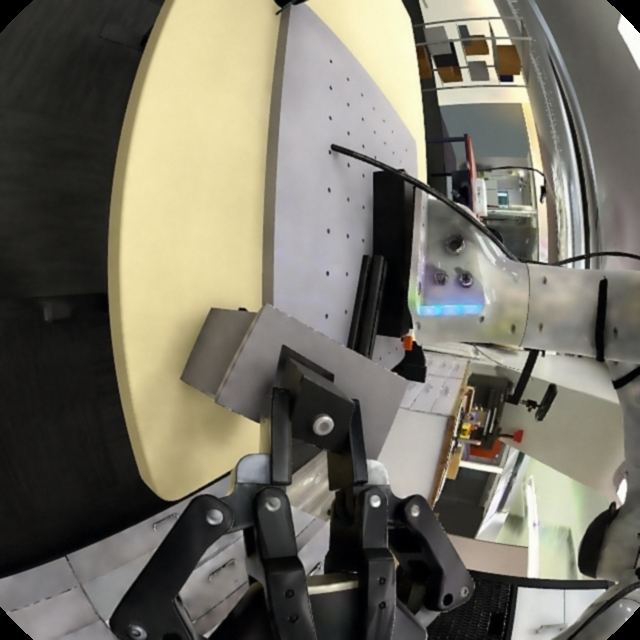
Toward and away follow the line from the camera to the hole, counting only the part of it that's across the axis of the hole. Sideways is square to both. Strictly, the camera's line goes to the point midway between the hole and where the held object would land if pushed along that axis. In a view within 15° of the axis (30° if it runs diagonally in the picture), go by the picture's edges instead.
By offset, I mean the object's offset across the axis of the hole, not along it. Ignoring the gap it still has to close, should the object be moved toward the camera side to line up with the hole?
No
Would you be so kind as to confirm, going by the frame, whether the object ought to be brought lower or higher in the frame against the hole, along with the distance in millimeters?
Higher, 2.0 mm
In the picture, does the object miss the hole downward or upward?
It misses downward in the picture.
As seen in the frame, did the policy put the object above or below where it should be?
Below
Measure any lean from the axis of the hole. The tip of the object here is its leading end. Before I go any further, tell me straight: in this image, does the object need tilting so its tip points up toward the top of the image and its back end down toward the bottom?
No
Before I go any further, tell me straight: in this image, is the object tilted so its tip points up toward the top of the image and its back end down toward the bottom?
Yes
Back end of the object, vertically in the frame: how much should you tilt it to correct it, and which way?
15°, up
